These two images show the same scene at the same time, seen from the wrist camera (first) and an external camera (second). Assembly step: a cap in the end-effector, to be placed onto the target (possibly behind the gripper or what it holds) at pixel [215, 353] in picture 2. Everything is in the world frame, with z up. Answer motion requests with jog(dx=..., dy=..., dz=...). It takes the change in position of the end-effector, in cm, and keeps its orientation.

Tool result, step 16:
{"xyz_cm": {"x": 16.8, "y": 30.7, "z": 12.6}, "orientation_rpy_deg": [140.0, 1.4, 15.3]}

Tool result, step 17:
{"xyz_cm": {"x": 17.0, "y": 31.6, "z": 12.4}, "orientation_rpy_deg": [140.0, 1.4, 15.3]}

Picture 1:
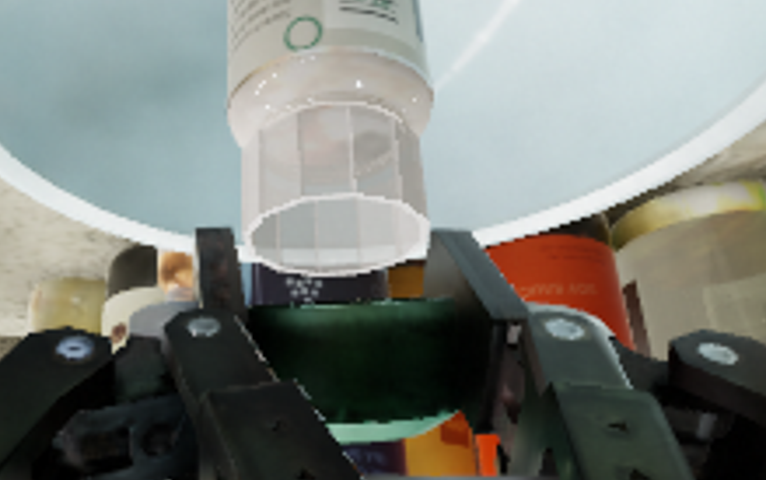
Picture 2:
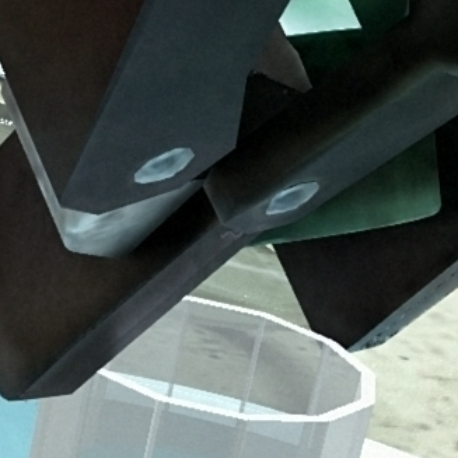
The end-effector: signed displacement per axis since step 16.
{"x": 0.2, "y": 0.9, "z": -0.2}
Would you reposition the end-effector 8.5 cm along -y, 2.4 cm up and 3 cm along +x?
jog(dx=3.0, dy=-8.5, dz=2.4)
